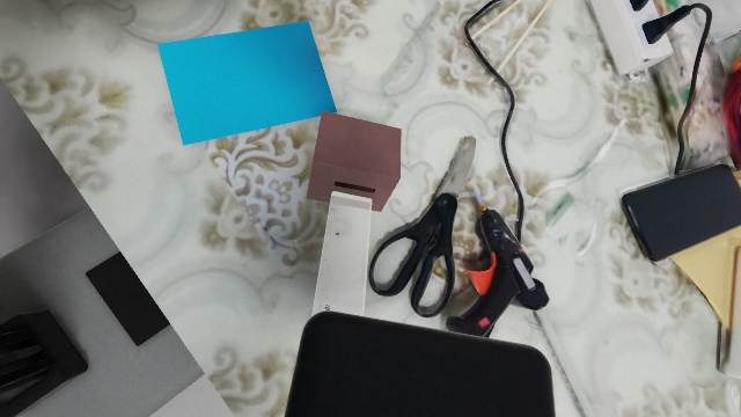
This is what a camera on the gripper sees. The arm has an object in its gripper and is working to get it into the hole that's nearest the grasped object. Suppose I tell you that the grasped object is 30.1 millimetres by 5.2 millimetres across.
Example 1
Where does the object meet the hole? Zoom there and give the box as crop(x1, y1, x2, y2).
crop(230, 120, 430, 320)
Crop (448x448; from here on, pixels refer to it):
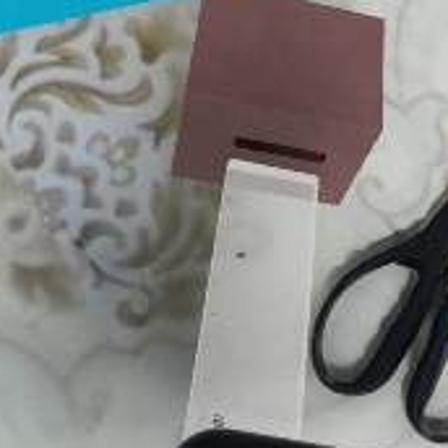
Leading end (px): [273, 171]
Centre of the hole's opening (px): [280, 150]
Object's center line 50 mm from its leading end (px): [257, 306]
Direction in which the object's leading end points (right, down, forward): [0.06, -0.81, 0.59]
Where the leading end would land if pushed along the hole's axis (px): [275, 150]
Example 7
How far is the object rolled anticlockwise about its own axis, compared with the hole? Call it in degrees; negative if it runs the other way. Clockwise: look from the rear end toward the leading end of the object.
0
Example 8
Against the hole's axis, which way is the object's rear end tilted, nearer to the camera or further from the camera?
Nearer
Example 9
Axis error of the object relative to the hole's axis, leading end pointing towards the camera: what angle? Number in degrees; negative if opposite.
-5
